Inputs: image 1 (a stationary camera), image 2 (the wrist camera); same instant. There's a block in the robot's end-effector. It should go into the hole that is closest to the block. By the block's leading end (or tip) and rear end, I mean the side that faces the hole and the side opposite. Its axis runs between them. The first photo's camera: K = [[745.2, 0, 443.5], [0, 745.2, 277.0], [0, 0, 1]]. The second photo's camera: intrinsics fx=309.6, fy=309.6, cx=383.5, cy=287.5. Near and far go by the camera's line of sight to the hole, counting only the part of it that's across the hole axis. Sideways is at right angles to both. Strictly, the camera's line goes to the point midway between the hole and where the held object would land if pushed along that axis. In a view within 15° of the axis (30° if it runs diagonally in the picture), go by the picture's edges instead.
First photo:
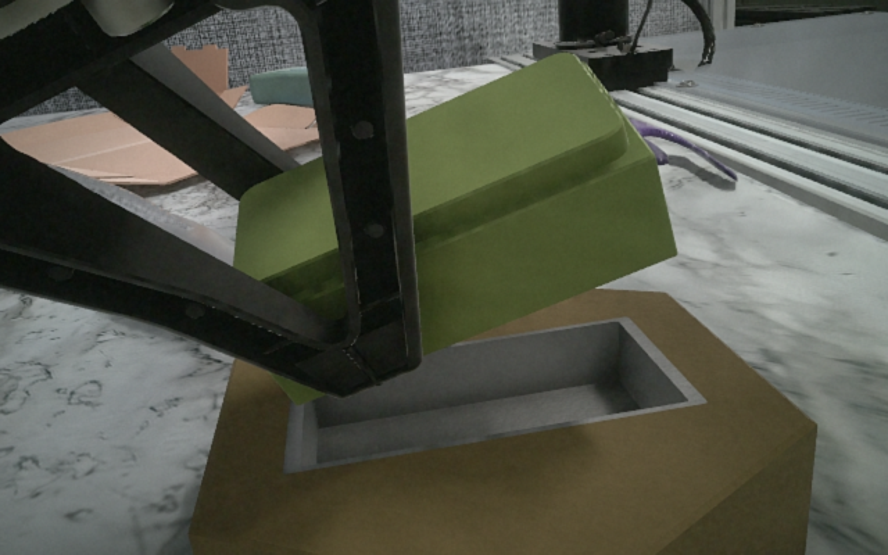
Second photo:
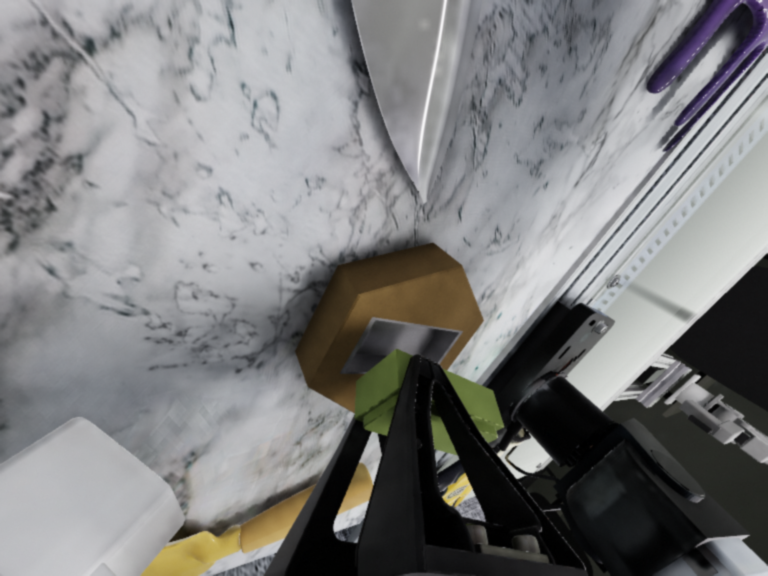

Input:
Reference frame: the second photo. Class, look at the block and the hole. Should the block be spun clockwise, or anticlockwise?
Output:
anticlockwise
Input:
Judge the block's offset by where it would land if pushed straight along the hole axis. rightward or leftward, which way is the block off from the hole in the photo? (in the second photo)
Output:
leftward
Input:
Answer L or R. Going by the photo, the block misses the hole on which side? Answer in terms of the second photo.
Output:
L
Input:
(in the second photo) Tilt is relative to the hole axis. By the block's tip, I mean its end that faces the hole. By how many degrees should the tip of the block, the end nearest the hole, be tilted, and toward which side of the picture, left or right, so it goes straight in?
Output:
25° to the left
